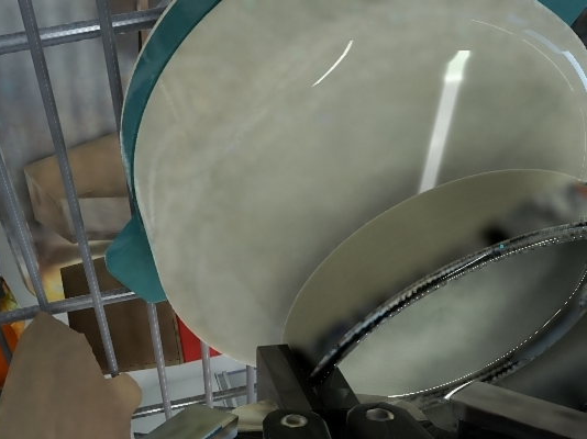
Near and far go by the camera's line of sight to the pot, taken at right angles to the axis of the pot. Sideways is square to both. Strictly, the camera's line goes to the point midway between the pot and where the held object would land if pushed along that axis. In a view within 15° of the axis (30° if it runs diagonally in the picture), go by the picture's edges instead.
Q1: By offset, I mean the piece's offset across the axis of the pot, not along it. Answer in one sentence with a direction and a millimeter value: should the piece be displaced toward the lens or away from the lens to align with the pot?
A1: It should be displaced 17.0 mm toward the lens.
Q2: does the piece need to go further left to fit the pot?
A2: yes
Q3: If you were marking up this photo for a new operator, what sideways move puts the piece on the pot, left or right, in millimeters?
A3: Left, 2.6 mm
